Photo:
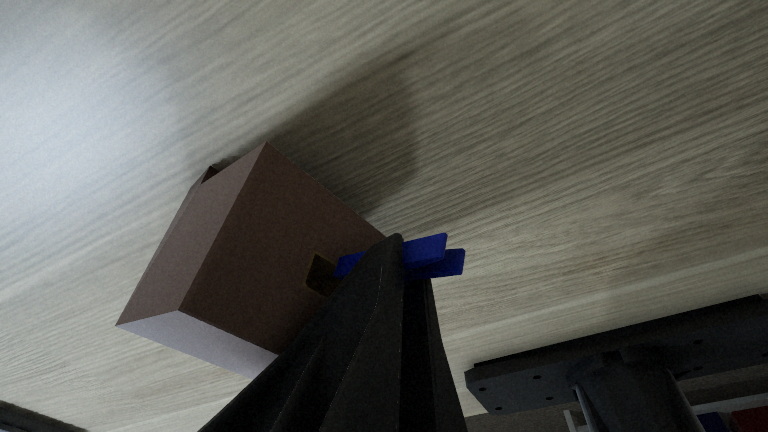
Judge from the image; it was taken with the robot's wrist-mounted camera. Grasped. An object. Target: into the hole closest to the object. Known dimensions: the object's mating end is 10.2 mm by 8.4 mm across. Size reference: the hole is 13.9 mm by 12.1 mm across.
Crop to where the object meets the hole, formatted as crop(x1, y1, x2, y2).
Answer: crop(270, 170, 450, 350)
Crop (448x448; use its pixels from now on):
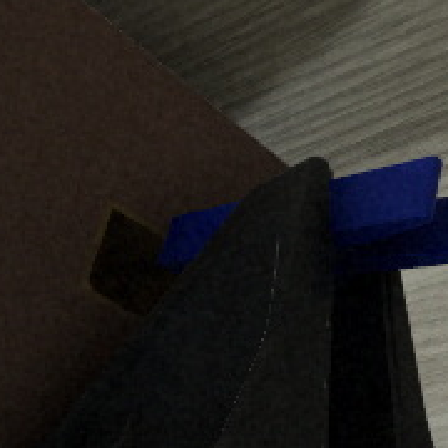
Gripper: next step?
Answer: Swing the object's tail end 2 degrees up in the image, pivoting on its leading end. Shift the object 7 mm toward the camera. Then slide it straight in.
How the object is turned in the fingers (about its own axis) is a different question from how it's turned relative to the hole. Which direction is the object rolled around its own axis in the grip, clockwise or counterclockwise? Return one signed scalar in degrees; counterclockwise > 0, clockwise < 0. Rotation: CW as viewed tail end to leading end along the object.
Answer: 1
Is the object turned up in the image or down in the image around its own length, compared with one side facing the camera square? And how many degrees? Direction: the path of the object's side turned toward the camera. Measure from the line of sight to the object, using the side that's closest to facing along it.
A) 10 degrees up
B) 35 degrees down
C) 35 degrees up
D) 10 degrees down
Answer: C
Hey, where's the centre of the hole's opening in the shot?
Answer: (138, 268)
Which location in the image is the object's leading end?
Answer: (186, 255)
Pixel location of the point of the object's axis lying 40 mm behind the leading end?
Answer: (422, 214)
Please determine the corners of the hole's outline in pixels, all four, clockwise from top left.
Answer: (113, 205), (185, 252), (162, 331), (85, 285)
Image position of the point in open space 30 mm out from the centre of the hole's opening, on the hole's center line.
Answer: (304, 228)
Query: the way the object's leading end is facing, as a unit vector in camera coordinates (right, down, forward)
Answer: [-0.73, 0.21, 0.65]
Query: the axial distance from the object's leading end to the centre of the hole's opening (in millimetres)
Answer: 3 mm
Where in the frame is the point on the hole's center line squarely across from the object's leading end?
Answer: (152, 265)
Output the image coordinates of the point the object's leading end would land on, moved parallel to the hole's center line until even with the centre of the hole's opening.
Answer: (172, 259)
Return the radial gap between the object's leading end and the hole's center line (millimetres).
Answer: 7 mm
